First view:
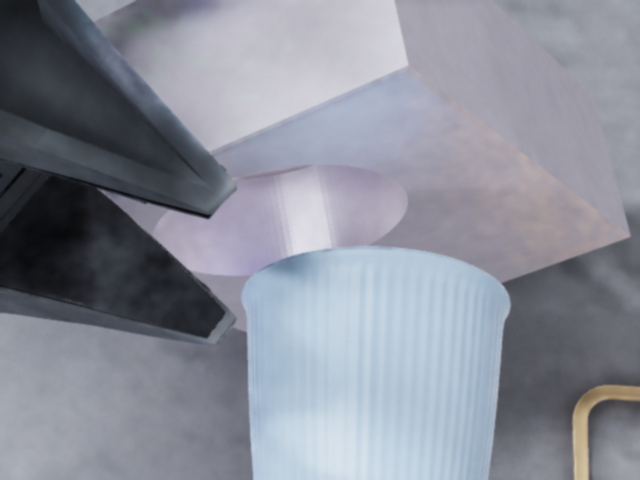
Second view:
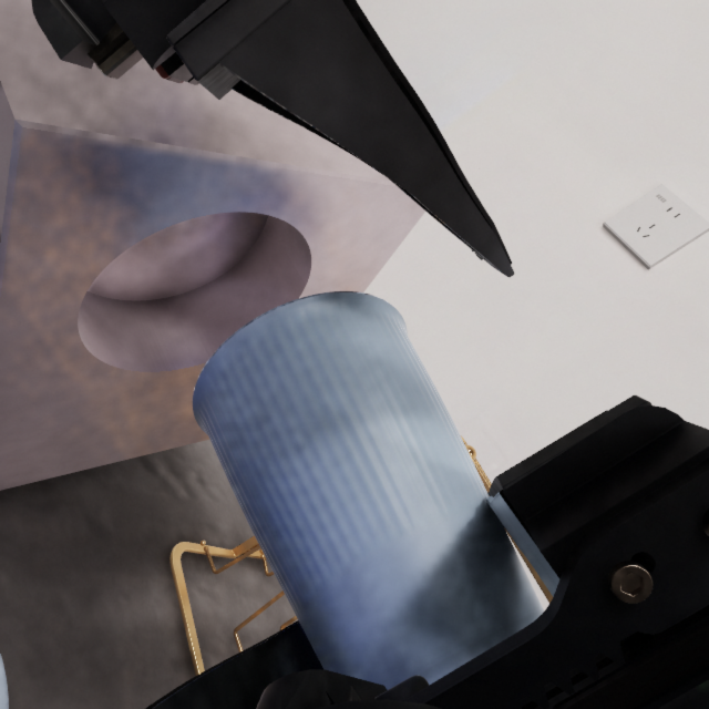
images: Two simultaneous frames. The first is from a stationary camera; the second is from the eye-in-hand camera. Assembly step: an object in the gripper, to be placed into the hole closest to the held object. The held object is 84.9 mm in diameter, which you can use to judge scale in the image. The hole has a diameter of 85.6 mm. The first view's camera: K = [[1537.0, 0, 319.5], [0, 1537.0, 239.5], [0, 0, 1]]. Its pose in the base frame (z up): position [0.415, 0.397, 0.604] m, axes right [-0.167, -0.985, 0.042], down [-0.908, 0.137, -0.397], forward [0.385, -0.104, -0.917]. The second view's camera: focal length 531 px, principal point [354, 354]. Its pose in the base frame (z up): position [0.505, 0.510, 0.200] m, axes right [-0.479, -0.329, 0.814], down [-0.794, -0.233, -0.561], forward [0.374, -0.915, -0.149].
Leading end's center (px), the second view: [306, 376]
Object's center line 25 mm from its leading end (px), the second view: [332, 429]
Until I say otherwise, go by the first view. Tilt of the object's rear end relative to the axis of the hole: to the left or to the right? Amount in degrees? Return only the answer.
Left, 12 degrees
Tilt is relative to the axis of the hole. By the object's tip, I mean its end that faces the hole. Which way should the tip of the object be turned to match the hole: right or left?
Left
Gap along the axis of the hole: 3.64 cm
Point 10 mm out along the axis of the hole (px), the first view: [285, 251]
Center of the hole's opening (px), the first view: [280, 224]
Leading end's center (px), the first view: [375, 301]
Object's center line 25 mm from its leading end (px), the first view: [373, 375]
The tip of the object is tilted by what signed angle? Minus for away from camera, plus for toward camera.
-3°
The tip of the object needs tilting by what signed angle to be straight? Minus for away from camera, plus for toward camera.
+3°
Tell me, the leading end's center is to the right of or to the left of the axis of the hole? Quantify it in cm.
Right, 2.56 cm
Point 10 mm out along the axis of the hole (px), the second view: [216, 323]
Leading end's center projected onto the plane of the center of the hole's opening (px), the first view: [355, 198]
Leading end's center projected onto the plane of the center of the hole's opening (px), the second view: [265, 303]
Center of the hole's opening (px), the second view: [206, 302]
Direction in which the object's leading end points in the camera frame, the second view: [-0.42, -0.71, 0.56]
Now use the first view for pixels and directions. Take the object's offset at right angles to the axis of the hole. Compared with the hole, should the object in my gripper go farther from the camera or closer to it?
It should go farther from the camera.
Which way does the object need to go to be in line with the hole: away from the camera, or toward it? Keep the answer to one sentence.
It needs to go away from the camera.
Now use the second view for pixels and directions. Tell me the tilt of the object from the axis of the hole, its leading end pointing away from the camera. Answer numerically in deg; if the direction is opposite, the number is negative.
12
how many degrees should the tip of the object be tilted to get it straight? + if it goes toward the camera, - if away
+12°
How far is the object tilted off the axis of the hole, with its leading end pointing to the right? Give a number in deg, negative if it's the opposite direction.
3
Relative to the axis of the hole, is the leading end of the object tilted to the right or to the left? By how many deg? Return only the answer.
Right, 3 degrees
